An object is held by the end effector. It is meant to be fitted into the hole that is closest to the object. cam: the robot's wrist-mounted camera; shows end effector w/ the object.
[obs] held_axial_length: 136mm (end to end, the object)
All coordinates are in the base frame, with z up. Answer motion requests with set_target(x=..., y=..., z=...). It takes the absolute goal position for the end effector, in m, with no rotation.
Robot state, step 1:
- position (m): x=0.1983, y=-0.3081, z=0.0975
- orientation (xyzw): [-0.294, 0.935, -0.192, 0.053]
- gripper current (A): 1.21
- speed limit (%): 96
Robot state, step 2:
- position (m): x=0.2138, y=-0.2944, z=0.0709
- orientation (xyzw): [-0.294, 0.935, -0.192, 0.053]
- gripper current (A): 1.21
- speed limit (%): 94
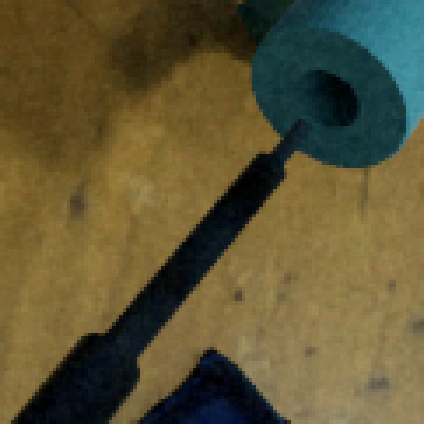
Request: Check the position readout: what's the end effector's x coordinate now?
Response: 0.2138

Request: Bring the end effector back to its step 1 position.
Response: set_target(x=0.1983, y=-0.3081, z=0.0975)
